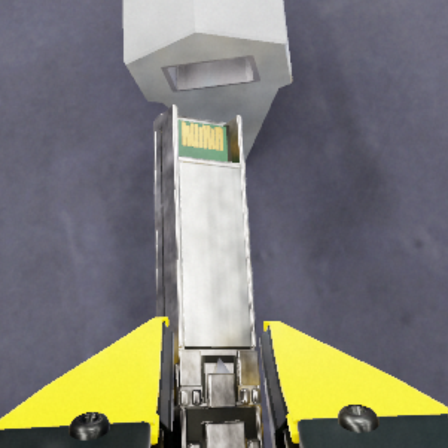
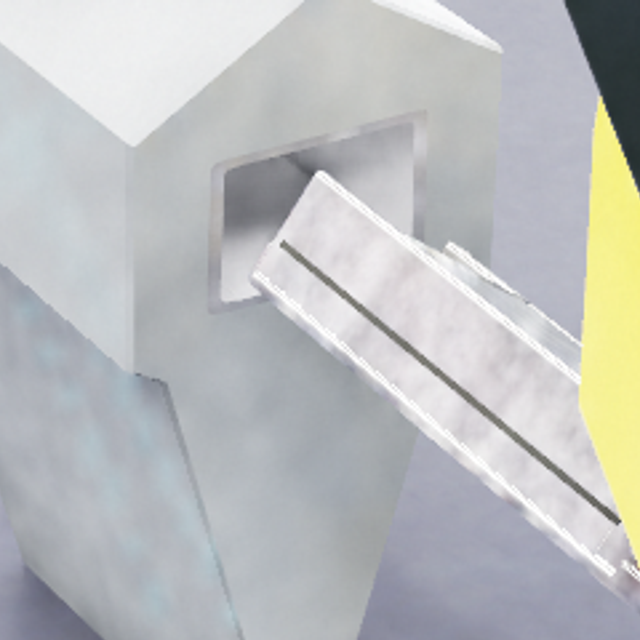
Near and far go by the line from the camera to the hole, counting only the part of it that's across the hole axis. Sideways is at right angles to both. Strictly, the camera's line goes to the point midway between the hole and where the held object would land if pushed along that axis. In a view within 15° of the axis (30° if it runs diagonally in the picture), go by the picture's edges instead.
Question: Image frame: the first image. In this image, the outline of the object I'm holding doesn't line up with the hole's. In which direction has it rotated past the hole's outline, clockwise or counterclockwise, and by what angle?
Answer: Clockwise, 37°.
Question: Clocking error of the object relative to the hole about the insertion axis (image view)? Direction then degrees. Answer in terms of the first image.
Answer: CW 37 deg
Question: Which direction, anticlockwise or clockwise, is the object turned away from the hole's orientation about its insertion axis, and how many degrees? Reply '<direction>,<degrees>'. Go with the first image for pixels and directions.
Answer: clockwise,37
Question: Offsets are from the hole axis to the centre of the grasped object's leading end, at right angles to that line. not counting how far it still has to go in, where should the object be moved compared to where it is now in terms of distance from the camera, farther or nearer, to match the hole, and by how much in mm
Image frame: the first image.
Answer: farther, 0.7 mm
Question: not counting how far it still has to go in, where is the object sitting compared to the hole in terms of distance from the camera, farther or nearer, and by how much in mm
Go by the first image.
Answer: nearer, 0.7 mm
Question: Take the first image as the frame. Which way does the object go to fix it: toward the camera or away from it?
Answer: Away from the camera, 0.7 mm.
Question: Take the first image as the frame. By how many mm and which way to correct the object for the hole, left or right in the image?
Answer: 3.0 mm right
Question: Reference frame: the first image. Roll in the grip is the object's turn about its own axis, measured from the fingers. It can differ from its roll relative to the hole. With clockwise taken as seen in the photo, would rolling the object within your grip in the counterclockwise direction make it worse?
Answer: No
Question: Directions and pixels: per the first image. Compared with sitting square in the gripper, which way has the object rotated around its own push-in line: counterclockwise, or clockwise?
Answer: It has rotated clockwise, by 27 degrees.
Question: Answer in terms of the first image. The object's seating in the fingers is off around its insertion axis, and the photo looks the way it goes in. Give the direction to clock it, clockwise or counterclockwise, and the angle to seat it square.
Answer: counterclockwise, 27°
